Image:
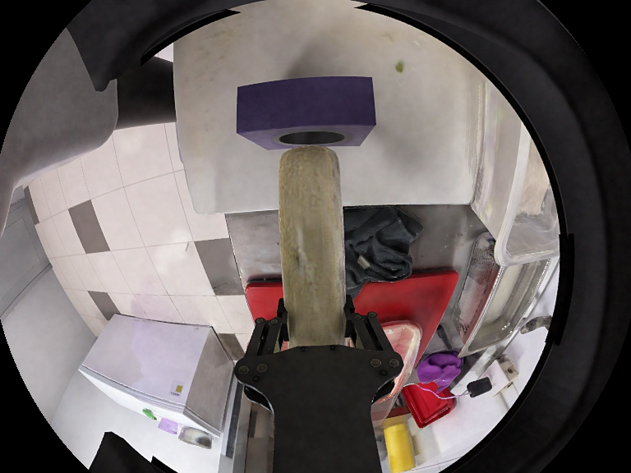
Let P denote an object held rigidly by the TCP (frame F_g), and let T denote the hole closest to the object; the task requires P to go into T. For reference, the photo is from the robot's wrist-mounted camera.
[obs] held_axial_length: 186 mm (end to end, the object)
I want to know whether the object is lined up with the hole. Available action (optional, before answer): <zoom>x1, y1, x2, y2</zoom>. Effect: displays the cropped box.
<zoom>170, 40, 480, 350</zoom>
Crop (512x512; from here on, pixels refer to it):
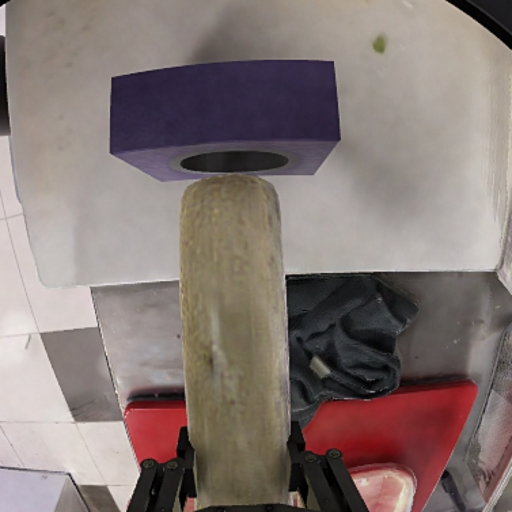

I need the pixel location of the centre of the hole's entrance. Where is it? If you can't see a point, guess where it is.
[234, 162]

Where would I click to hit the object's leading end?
[229, 185]

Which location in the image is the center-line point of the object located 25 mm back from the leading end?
[231, 236]

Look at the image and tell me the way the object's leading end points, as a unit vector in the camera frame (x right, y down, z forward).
[-0.04, -1.00, 0.00]

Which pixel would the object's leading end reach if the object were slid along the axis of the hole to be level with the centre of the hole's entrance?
[228, 163]

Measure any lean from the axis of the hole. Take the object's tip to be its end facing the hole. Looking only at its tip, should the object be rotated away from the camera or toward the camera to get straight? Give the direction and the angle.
Toward the camera, 12.4°

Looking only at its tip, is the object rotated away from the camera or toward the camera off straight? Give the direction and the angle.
Away from the camera, 12.4°

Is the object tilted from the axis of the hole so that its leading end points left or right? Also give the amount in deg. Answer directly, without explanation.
0.4 deg left

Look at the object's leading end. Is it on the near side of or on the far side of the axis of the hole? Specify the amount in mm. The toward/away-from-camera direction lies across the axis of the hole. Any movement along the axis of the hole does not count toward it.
Unclear from this view: probably between 2 mm to the near side and 11 mm to the far side. A closer look or another angle would help.
